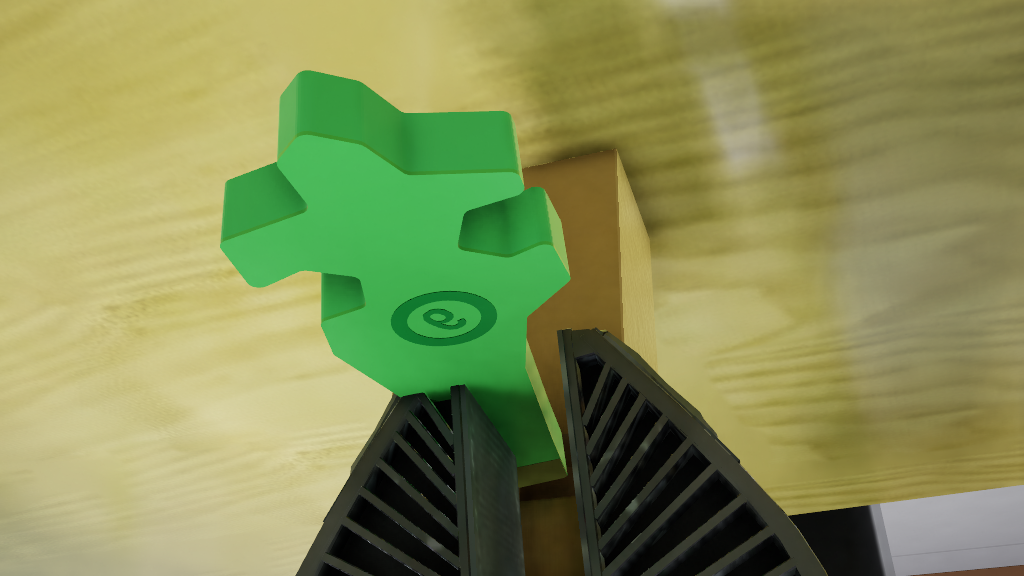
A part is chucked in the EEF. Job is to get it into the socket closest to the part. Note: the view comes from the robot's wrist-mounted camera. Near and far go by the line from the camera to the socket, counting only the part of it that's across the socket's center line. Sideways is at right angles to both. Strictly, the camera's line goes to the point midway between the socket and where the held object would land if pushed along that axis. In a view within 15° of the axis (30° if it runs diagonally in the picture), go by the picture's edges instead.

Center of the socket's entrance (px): [543, 467]
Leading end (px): [524, 466]
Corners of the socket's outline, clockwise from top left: [496, 442], [593, 430], [594, 494], [493, 504]
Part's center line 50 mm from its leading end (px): [441, 310]
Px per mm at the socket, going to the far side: 5.5
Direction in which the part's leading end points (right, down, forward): [0.20, 0.51, 0.84]
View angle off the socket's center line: 30.2°
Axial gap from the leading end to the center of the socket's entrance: 3.8 mm
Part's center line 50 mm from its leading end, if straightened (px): [385, 289]
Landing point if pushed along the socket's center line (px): [532, 476]
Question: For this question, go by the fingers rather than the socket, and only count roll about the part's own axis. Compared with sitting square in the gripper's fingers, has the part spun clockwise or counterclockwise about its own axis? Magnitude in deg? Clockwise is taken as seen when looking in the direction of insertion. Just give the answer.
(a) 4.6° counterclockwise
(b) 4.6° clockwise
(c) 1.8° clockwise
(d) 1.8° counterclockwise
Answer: d
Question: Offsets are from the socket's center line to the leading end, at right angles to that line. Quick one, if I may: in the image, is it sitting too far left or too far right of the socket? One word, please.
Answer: left
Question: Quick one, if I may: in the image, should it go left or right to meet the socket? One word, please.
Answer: right
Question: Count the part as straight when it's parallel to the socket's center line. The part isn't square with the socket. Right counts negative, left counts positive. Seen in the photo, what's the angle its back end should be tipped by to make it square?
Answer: 4.2°
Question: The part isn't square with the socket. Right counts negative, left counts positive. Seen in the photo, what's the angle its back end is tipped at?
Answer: -4.2°
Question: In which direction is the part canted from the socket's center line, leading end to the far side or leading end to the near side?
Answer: Far side
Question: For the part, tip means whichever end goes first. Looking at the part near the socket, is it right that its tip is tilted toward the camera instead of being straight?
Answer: No
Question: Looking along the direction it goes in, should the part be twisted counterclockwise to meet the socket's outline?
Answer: No.
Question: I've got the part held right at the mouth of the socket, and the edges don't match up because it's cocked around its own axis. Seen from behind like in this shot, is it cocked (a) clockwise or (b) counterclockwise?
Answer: b
